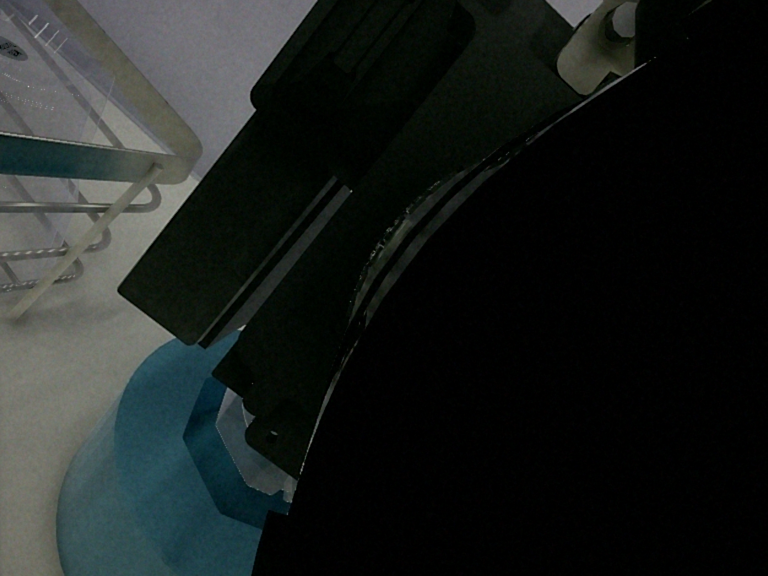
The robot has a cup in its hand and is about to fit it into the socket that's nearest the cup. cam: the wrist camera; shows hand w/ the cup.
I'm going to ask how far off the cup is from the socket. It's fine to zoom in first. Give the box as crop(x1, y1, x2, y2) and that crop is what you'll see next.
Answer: crop(80, 246, 410, 576)
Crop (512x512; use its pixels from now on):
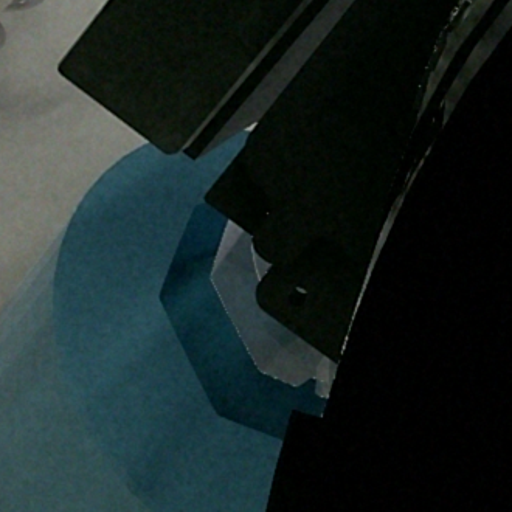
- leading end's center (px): (323, 285)
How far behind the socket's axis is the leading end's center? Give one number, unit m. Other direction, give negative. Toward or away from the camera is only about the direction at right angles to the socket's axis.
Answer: +0.0041
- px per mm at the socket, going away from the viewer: 2.8
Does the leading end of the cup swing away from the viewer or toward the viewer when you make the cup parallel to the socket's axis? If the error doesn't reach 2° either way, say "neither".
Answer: neither
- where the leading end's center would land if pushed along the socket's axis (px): (310, 297)
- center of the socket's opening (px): (301, 304)
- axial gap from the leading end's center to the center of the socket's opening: 0.0061 m
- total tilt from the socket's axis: 1°
